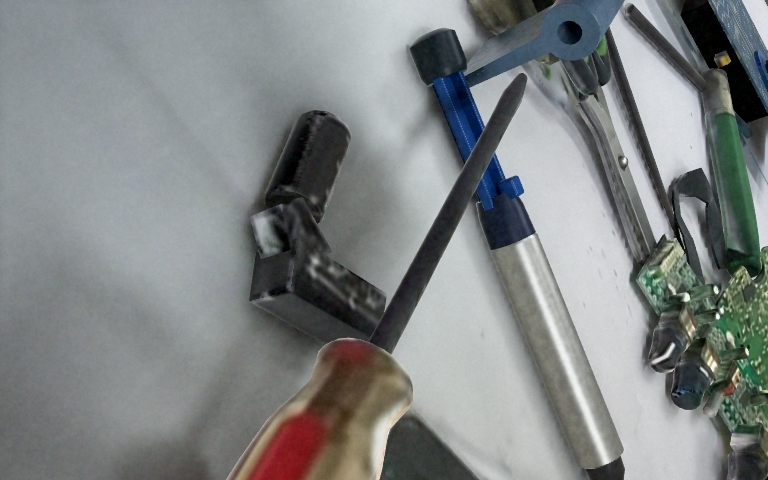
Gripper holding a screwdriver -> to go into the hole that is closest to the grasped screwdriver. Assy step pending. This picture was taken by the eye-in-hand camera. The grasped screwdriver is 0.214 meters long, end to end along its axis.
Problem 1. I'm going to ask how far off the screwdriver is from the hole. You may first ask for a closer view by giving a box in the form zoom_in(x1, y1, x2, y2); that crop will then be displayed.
zoom_in(490, 0, 610, 120)
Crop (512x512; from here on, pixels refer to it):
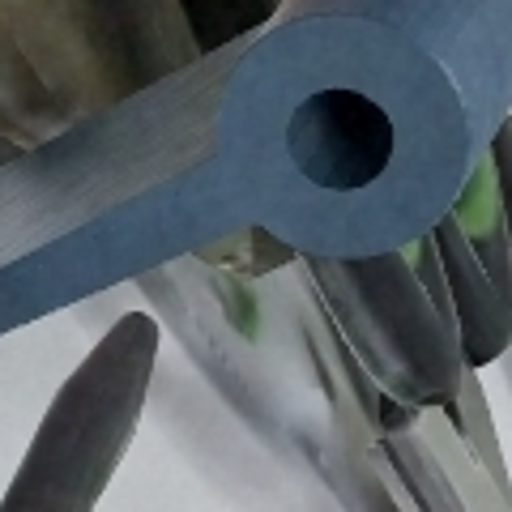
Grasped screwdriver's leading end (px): x=139, y=329
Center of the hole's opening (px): x=340, y=139
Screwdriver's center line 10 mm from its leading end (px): x=100, y=398
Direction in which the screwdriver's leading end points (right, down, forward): [0.39, -0.63, 0.67]
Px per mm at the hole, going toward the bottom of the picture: 12.4
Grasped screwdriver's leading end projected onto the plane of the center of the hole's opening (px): x=219, y=218
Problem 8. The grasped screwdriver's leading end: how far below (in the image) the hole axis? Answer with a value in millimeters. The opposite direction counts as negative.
8
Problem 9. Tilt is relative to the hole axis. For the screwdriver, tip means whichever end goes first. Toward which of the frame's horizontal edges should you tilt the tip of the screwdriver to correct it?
Toward the bottom edge
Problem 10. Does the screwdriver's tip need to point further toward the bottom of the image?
Yes
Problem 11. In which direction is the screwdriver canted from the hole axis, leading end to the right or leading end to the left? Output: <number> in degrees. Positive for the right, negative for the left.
-2
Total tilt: 5 degrees
